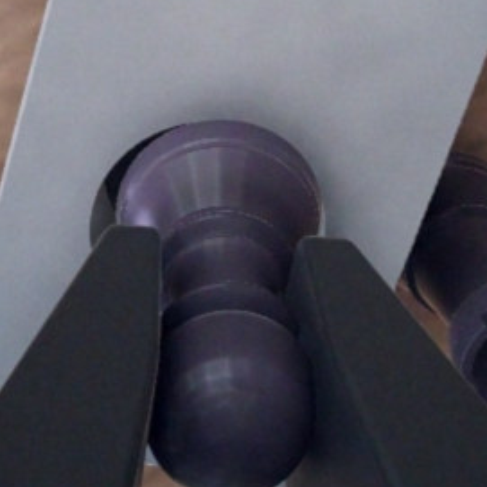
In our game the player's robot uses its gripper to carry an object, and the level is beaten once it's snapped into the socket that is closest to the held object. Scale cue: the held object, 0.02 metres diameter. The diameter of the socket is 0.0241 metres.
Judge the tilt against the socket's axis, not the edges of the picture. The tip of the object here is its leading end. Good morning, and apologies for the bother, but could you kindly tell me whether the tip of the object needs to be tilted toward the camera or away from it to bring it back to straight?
Away
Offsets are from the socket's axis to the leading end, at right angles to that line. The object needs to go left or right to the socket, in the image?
Left
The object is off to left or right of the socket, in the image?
Right
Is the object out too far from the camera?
No
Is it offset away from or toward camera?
Toward
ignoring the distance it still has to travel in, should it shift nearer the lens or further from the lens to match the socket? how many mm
further from the lens, 3.8 mm
